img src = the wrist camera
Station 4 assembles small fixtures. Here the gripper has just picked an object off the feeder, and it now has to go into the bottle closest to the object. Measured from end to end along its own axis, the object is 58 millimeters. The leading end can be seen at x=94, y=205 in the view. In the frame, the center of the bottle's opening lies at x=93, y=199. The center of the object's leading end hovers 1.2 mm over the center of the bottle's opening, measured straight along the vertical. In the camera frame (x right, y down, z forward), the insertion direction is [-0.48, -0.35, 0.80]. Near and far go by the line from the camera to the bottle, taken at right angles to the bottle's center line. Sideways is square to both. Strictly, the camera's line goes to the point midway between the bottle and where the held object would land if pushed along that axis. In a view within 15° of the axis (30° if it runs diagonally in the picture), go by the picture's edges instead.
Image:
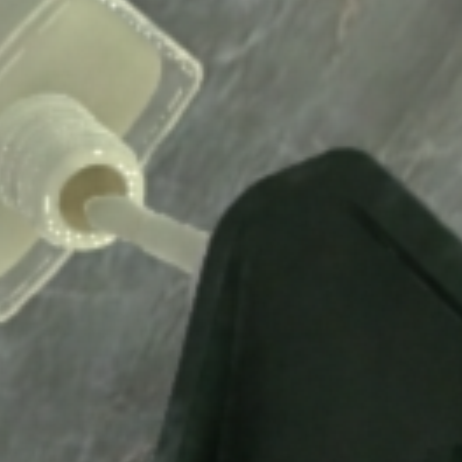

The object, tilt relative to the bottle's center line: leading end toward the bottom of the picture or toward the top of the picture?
Down
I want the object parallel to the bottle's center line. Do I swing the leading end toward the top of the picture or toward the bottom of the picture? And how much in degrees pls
8 degrees up
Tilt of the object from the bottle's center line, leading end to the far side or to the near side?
Near side
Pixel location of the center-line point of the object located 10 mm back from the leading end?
x=152, y=232
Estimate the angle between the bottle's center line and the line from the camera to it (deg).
30
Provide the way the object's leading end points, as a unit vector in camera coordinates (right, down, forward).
[-0.60, -0.27, 0.75]
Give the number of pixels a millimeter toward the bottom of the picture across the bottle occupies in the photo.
10.5
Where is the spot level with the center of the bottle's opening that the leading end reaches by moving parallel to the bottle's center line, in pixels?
x=89, y=201
